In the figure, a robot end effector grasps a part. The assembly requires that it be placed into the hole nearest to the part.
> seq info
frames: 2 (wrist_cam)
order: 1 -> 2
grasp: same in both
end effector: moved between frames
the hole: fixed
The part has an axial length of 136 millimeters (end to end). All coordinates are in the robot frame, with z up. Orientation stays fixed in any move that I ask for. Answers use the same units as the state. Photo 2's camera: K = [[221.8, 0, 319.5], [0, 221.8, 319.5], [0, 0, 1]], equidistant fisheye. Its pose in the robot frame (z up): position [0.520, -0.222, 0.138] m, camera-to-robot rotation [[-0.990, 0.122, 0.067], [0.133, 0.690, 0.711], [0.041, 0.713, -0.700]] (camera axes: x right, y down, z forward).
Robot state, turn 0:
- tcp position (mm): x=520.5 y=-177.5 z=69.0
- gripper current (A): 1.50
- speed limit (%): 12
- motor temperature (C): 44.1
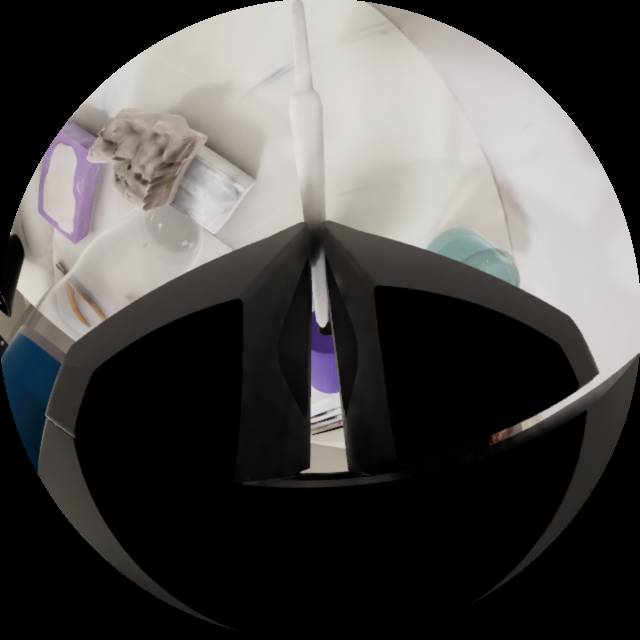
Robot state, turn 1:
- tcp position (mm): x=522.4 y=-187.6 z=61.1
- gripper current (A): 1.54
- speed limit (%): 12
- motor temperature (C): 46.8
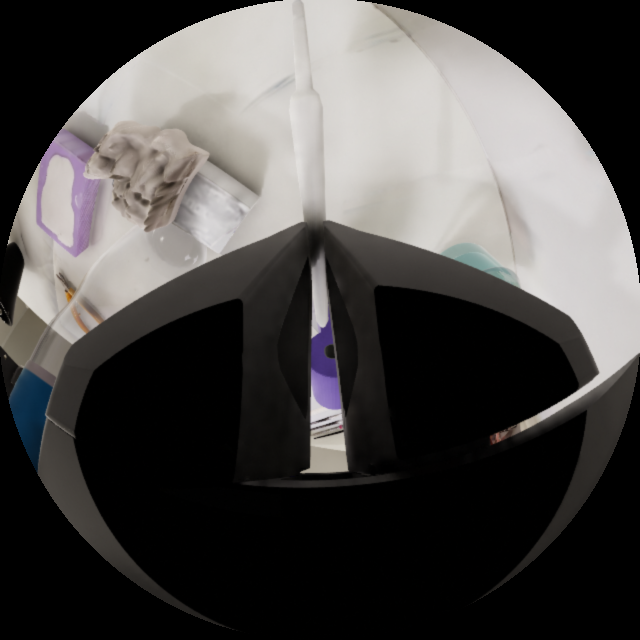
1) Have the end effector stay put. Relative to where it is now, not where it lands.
x=0.0 y=0.0 z=0.0
